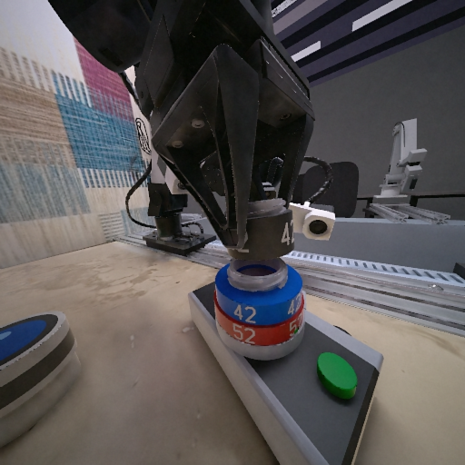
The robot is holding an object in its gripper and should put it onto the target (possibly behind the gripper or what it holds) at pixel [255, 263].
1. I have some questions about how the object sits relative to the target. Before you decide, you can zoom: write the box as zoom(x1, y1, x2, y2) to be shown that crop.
zoom(170, 170, 310, 310)
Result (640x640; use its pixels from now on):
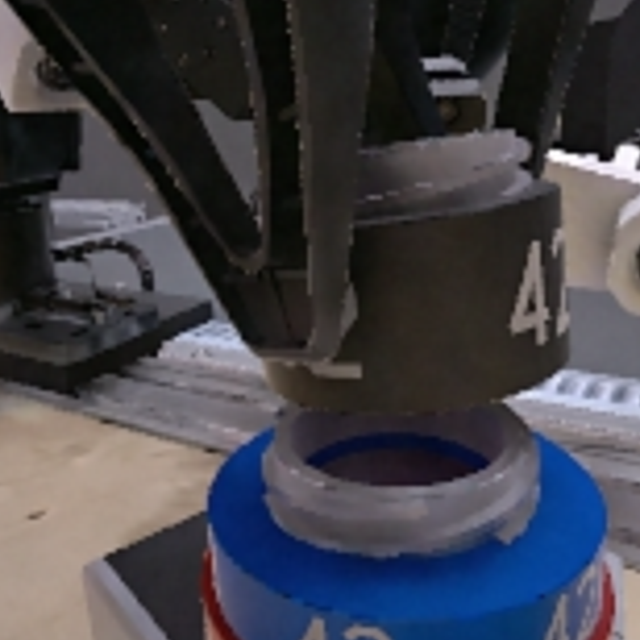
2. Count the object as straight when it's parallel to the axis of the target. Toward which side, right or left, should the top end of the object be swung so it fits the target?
right
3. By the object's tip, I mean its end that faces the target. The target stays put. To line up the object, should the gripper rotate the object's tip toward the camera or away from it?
Rotate the tip 2° away from the camera.
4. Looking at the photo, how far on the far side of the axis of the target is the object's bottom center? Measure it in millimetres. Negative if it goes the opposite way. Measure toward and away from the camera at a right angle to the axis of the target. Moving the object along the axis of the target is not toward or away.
12.4
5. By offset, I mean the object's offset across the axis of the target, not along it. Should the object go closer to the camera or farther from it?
Closer
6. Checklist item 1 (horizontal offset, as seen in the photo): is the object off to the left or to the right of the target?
Right
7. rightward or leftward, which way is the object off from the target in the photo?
rightward
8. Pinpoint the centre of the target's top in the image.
[394, 429]
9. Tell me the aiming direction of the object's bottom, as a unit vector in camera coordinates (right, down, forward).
[0.14, 0.97, 0.20]
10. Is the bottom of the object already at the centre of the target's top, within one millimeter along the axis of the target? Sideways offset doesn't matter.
no
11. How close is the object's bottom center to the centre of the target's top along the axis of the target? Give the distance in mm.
7.2 mm
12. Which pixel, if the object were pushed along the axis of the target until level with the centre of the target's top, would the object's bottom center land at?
[411, 396]
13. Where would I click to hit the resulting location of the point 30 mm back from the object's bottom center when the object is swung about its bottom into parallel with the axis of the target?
[406, 178]
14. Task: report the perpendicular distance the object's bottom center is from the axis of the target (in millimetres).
12.7 mm
